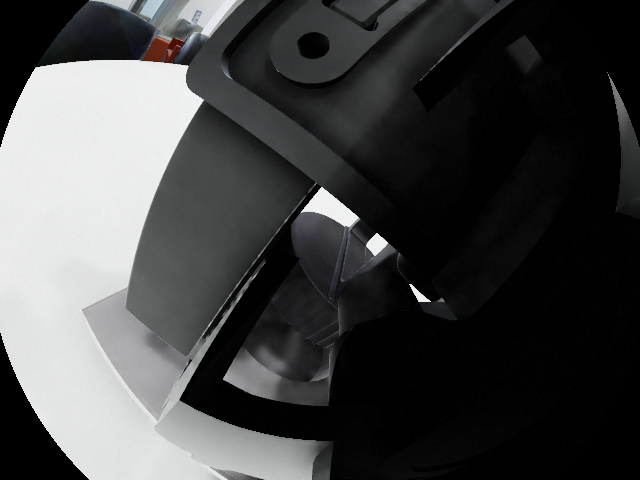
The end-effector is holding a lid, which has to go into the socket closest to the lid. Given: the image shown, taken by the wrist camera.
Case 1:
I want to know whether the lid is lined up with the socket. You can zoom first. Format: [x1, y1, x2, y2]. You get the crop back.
[170, 210, 420, 460]
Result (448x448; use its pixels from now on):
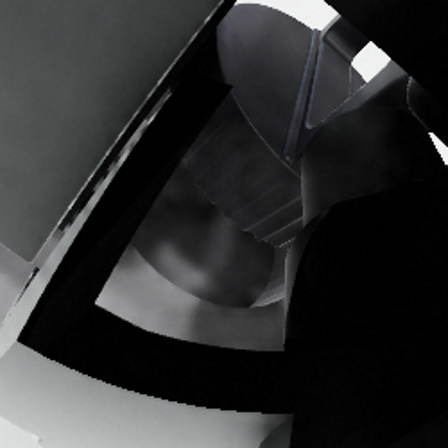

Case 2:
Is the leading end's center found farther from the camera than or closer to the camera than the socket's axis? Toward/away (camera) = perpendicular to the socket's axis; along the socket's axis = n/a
farther

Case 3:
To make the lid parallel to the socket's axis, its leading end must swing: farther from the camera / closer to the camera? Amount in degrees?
0 deg
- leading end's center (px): (271, 142)
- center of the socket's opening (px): (222, 183)
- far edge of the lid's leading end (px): (312, 108)
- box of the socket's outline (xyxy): [102, 81, 315, 306]
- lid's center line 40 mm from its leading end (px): (374, 52)
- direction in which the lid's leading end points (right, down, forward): [-0.62, 0.64, 0.44]
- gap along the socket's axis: 15 mm
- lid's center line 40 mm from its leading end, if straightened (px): (375, 53)
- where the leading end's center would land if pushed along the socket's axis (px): (240, 167)
